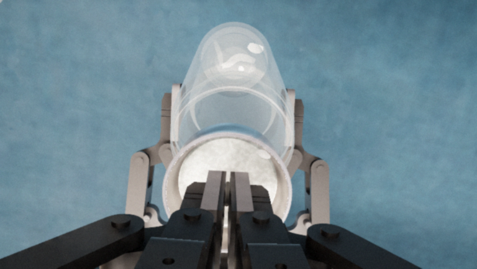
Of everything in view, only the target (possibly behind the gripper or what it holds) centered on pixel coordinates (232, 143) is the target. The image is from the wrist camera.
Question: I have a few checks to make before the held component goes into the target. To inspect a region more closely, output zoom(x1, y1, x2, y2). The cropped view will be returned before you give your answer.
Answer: zoom(110, 50, 300, 240)
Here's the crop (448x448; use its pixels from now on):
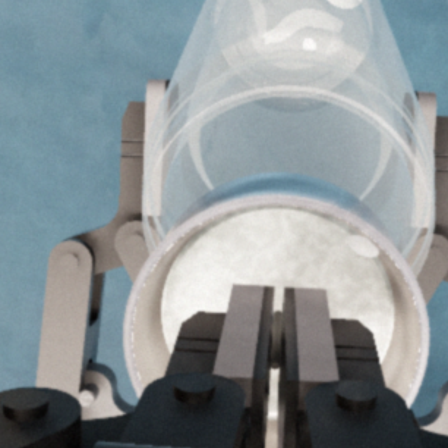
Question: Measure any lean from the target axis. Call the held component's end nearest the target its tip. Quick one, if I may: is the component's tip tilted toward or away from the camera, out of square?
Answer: Away
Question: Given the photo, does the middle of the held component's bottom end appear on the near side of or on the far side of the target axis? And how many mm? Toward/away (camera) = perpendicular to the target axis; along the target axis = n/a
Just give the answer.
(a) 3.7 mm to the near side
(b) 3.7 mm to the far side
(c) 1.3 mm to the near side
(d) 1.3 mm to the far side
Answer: b
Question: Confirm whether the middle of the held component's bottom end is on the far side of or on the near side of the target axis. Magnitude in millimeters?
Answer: far side, 3.7 mm
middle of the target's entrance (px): (288, 220)
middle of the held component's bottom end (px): (279, 295)
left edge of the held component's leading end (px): (151, 291)
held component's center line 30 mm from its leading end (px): (275, 365)
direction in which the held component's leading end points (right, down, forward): [0.00, -0.27, 0.96]
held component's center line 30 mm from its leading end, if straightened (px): (275, 388)
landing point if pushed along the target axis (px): (281, 236)
